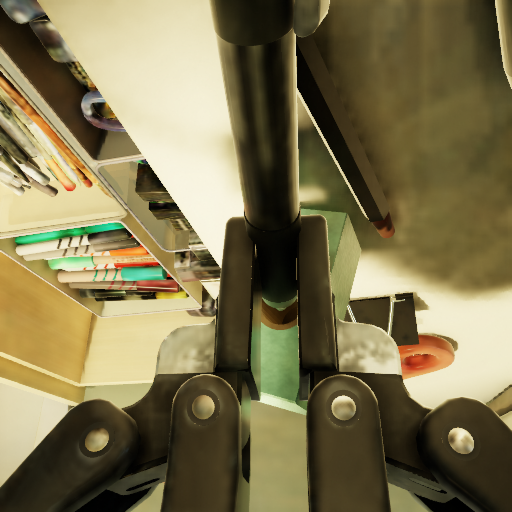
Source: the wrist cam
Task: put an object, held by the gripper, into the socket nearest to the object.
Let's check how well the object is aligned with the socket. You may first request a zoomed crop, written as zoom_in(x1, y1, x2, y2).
zoom_in(180, 180, 340, 340)
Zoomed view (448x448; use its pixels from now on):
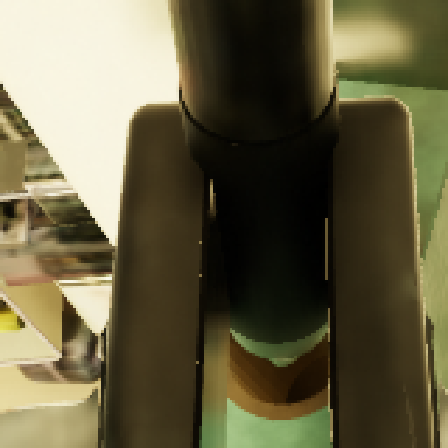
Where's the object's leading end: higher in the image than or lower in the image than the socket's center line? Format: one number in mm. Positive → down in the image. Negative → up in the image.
2
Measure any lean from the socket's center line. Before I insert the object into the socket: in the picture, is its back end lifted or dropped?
Lifted
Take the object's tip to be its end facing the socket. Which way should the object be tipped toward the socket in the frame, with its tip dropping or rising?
rising
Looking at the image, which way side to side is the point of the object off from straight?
Left
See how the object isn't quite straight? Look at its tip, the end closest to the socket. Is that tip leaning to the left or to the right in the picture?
Left
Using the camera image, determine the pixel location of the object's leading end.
[283, 356]
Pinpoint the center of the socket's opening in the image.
[287, 343]
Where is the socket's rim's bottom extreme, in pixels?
[288, 404]
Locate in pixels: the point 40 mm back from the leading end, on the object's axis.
[260, 113]
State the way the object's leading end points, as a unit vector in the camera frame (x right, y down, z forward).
[0.09, 0.56, 0.82]
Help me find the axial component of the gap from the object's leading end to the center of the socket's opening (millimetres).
3 mm
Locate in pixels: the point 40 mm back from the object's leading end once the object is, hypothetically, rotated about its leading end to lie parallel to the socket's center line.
[127, 179]
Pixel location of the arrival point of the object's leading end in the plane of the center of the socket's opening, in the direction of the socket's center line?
[290, 365]
